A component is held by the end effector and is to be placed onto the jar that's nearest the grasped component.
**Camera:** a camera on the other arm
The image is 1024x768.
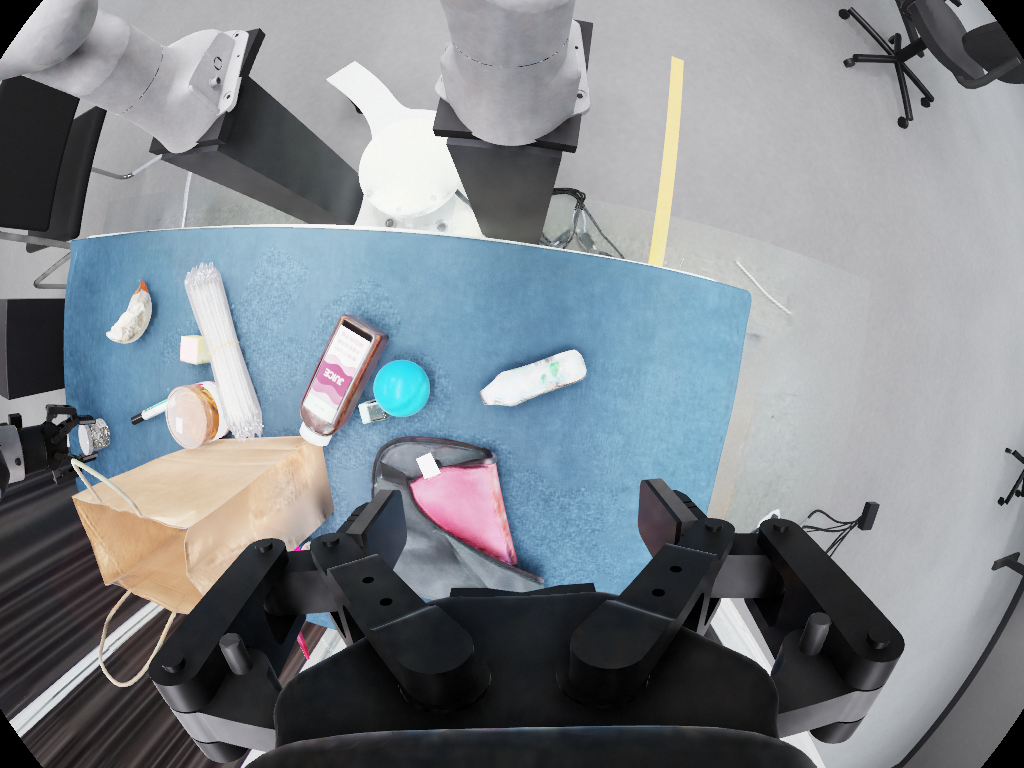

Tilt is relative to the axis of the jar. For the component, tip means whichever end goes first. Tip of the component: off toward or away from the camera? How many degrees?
Toward, 8.9°

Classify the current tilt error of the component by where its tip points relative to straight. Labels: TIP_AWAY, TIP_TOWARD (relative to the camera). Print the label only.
TIP_TOWARD

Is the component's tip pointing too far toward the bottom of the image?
Yes

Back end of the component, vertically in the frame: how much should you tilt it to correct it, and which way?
4.9°, down

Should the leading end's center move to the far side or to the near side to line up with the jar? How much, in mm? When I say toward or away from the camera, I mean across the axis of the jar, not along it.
Unclear from this view: somewhere between 8 mm to the near side and 10 mm to the far side. I'd look again from closer, or from another side.
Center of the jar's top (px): (90, 436)
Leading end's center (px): (87, 438)
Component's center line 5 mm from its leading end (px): (85, 439)
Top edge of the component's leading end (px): (84, 422)
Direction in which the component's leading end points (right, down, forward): [0.18, -0.08, 0.98]
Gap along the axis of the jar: 9 mm
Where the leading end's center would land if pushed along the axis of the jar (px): (90, 437)
